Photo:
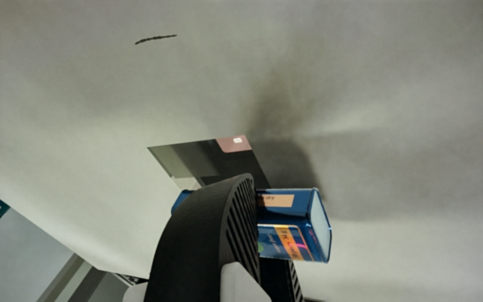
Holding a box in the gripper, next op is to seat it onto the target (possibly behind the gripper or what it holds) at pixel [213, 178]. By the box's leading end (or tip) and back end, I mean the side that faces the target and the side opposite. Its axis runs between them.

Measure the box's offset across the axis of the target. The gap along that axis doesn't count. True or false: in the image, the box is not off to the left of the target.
True
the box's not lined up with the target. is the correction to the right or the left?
to the left
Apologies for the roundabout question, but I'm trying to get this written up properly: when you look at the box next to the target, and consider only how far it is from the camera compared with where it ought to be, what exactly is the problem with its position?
It's too close to the camera
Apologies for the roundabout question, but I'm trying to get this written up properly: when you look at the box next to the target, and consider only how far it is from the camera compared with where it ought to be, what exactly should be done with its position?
Move it farther from the camera
